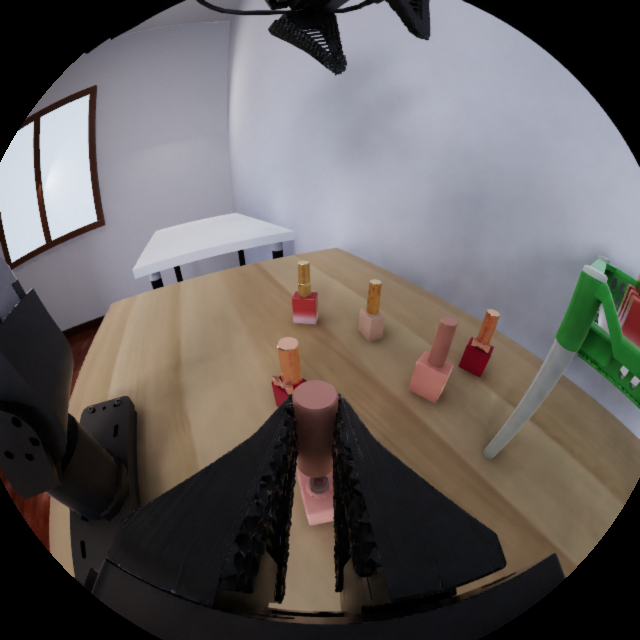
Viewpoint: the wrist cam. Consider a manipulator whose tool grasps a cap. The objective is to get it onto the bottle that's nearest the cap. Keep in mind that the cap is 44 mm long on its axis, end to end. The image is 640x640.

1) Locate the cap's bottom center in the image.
(315, 461)

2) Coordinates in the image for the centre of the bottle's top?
(318, 481)

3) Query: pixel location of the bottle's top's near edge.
(319, 489)

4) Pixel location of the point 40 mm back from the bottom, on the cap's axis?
(315, 402)

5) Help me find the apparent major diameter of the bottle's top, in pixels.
19 px

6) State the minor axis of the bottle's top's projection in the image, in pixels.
16 px

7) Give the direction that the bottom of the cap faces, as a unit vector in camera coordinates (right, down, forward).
[-0.01, 0.90, 0.44]

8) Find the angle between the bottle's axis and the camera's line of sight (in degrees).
20°

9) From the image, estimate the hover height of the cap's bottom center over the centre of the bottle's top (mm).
27.6 mm

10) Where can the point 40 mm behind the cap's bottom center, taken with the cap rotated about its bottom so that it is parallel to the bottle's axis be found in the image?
(312, 411)

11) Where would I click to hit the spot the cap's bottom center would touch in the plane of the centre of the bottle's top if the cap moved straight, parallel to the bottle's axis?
(317, 481)

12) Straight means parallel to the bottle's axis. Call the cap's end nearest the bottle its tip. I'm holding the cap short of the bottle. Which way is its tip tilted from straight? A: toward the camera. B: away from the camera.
A

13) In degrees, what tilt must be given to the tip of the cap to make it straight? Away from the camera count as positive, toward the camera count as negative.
+6°
